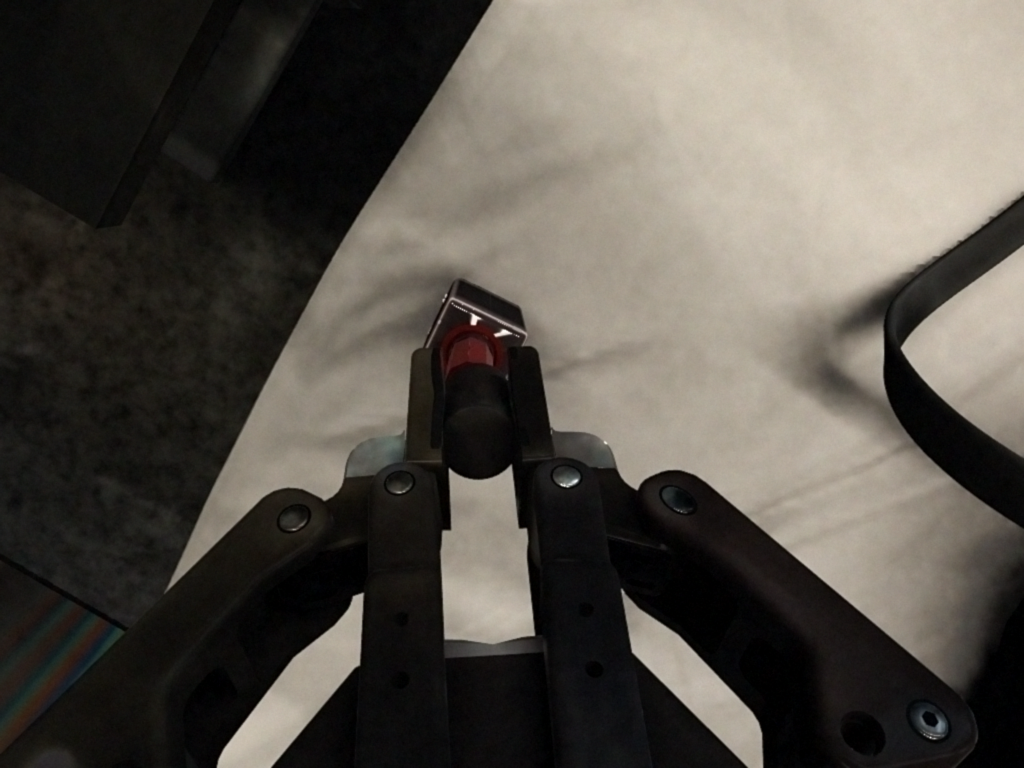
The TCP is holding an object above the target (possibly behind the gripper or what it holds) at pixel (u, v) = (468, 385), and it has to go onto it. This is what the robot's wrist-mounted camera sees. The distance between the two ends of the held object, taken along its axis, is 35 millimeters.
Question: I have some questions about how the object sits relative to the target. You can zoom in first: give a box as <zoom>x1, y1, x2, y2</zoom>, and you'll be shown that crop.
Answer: <zoom>430, 340, 570, 480</zoom>
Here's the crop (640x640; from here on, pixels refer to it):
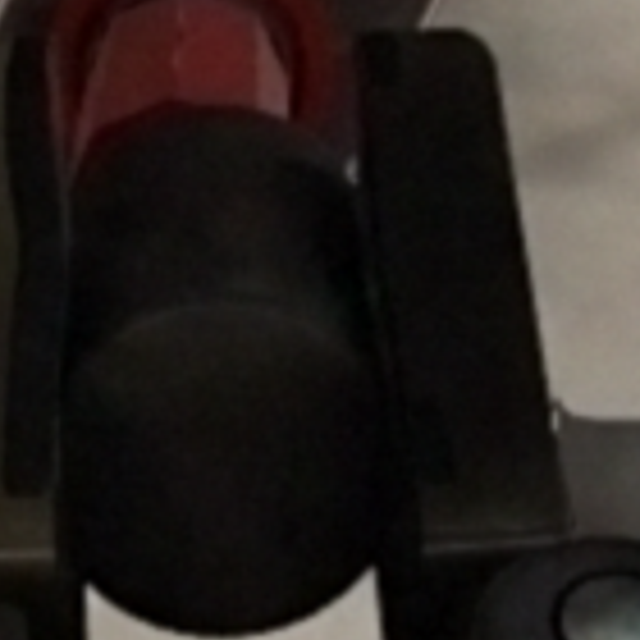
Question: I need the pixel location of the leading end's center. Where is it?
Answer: [217, 249]
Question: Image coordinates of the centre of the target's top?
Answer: [175, 208]
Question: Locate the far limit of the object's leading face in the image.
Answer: [213, 393]
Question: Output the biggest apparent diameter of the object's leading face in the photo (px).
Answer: 305
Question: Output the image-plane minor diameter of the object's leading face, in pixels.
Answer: 289
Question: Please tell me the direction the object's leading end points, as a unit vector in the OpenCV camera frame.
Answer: [-0.05, -0.27, 0.96]
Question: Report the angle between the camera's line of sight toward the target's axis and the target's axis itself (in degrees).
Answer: 17
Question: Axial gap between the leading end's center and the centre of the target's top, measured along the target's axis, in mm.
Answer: 2 mm
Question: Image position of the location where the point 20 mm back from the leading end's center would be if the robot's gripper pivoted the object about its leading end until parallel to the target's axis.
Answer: [217, 369]
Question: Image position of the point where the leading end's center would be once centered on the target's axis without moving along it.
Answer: [174, 216]
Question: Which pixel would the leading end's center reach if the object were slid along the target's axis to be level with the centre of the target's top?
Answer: [217, 240]
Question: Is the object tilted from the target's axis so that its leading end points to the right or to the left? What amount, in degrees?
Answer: 0°
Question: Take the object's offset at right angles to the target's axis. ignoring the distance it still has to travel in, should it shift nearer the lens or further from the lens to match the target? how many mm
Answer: nearer the lens, 2 mm
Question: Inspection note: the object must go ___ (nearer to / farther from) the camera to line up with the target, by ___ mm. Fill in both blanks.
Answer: Nearer to, 2 mm
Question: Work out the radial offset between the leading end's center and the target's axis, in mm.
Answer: 3
